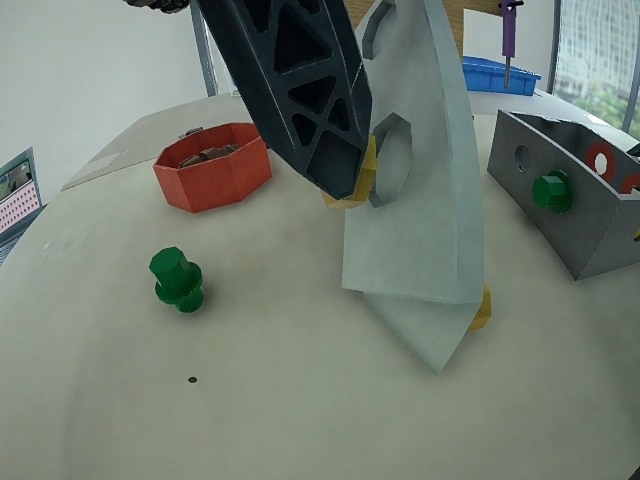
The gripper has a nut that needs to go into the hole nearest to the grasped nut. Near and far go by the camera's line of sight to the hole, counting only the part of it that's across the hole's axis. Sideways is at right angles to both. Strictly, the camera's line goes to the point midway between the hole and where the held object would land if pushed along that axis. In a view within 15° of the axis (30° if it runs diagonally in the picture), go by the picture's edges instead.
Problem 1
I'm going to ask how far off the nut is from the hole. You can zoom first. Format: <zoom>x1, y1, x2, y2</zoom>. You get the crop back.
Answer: <zoom>230, 40, 460, 270</zoom>
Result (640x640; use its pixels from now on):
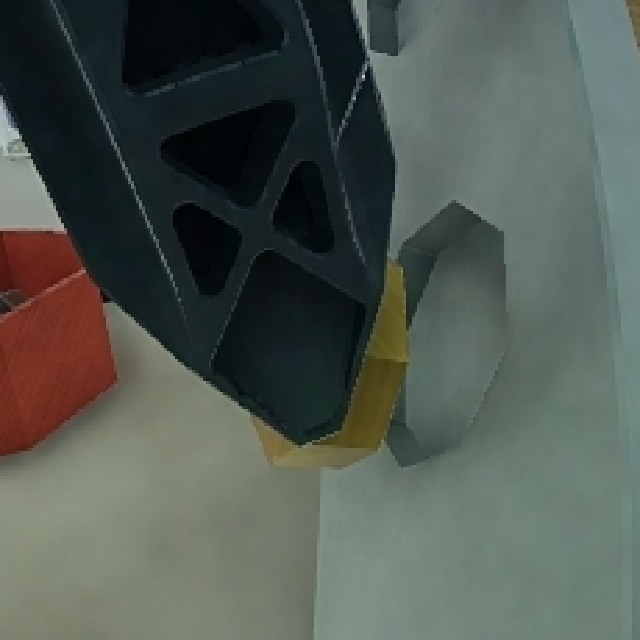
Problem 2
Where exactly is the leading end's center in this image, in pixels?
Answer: (358, 353)
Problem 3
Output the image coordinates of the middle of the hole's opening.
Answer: (429, 333)
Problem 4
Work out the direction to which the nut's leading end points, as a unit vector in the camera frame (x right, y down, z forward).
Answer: [0.96, 0.03, 0.27]
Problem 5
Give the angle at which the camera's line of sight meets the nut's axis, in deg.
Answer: 68°
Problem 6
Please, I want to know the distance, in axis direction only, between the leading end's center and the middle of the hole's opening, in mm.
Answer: 9 mm
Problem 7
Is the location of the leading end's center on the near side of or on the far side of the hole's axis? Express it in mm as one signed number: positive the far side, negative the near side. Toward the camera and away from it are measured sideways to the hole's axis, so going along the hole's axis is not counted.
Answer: 0
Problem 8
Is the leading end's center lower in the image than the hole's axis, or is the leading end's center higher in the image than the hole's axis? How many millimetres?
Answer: lower, 5 mm
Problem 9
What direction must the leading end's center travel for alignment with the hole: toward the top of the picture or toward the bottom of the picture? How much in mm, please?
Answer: up, 5 mm
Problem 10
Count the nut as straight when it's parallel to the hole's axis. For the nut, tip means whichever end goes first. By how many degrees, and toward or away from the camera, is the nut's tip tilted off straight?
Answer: 2 degrees, toward the camera.
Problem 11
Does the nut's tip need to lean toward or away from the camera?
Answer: It needs to lean away from the camera.
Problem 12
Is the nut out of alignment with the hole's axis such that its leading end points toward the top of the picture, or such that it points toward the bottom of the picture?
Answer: up
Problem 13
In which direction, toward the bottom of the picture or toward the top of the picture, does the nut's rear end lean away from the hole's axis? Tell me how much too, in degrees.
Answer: down, 5°
